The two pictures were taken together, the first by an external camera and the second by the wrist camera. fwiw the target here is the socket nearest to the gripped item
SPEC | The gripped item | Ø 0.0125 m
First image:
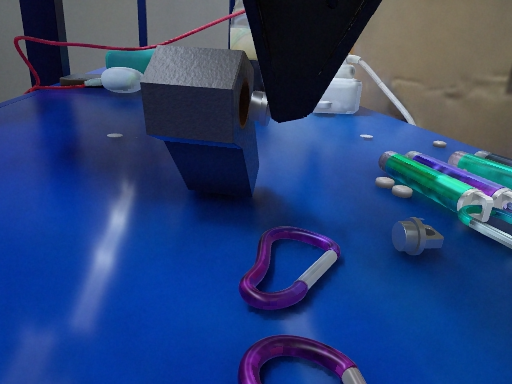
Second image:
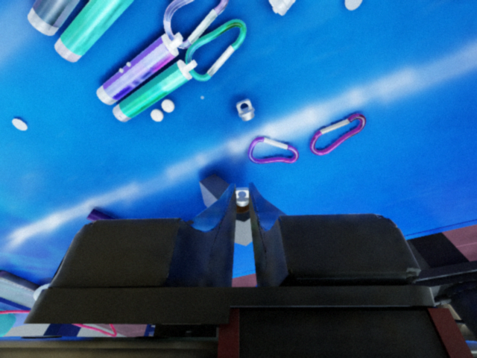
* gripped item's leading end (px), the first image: (251, 105)
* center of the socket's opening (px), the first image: (244, 103)
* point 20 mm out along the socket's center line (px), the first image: (302, 108)
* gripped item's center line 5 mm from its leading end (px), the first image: (266, 107)
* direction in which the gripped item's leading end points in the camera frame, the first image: [-0.97, -0.20, 0.14]
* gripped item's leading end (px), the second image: (242, 202)
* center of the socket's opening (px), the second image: (240, 205)
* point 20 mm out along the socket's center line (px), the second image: (239, 186)
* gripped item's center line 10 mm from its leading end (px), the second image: (242, 192)
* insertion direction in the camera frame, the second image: [0.06, 0.78, 0.62]
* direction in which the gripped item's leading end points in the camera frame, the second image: [0.05, 0.83, 0.55]
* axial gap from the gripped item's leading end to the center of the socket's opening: 0.30 cm
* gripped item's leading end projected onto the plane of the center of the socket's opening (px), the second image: (242, 205)
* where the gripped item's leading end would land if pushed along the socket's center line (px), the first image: (243, 104)
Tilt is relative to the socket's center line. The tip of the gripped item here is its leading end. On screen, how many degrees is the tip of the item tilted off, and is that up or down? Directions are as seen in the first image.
5°, up
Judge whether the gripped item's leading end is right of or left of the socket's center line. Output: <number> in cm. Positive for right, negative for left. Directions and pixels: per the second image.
0.17
